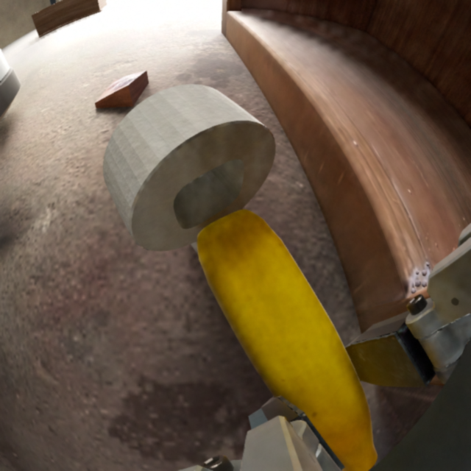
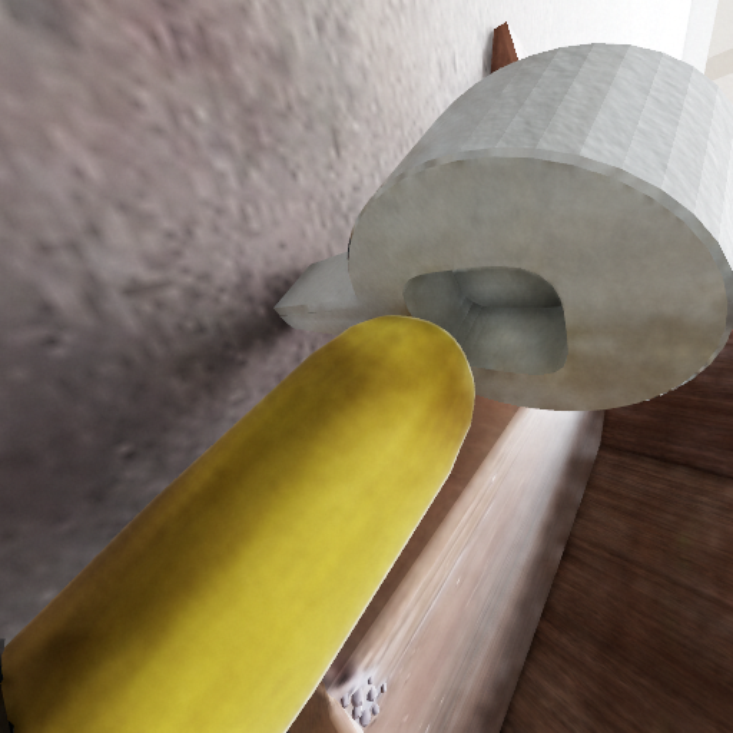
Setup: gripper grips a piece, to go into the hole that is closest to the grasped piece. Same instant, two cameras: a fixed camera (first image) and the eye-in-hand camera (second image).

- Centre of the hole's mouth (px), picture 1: [211, 196]
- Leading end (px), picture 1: [221, 225]
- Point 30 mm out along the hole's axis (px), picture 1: [260, 256]
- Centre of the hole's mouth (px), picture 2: [477, 328]
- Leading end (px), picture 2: [426, 352]
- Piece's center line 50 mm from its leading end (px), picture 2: [254, 557]
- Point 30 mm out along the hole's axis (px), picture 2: [416, 451]
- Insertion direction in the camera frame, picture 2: [0.51, -0.80, 0.33]
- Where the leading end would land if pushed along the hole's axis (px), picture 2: [443, 321]
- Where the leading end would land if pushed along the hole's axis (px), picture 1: [208, 208]
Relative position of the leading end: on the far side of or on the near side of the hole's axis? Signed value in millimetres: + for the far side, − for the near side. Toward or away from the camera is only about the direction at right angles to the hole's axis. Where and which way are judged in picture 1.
7
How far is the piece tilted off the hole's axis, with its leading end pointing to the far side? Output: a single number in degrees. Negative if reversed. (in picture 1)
-4.5
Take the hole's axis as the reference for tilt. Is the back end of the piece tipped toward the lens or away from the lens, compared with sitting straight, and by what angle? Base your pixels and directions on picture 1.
Away from the lens, 4.5°
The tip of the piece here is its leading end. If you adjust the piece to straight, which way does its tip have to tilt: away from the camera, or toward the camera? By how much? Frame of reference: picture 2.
Toward the camera, 1.7 degrees
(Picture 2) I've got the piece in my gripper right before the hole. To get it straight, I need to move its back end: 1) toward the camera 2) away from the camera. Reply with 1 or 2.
2
